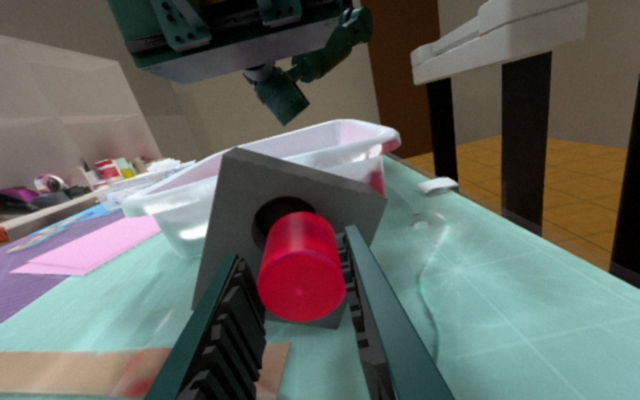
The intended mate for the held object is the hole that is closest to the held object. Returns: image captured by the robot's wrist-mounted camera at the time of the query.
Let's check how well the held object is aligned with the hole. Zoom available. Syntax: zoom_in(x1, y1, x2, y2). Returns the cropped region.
zoom_in(210, 170, 400, 360)
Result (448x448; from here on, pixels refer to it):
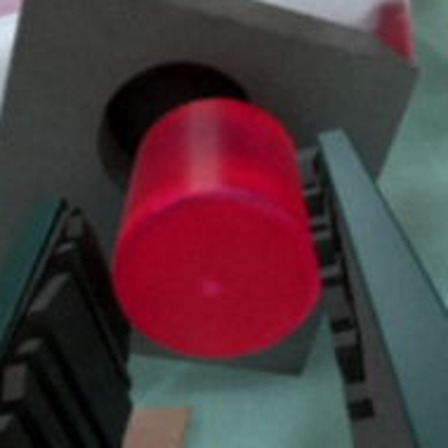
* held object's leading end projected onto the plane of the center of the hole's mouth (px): (212, 150)
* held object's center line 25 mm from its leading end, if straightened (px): (230, 252)
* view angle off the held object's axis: 32°

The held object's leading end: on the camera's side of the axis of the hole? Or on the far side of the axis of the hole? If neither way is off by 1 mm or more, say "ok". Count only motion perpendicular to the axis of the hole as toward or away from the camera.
far side

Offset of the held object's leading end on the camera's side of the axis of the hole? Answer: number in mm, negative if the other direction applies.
-3.1

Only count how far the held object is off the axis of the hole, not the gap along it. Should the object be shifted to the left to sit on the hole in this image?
Yes

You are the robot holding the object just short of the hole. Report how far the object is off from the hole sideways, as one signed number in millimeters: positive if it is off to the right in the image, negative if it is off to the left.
+5.9 mm
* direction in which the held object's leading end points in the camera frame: [-0.07, -0.39, 0.92]
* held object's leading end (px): (216, 169)
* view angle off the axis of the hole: 24°

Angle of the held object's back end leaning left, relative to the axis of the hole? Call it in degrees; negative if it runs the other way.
5

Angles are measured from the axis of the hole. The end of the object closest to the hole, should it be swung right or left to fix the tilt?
It should be swung left.
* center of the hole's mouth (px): (179, 139)

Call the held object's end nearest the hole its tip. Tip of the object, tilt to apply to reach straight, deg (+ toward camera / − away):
-5°

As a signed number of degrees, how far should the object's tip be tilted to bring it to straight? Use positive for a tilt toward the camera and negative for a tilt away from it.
-5°
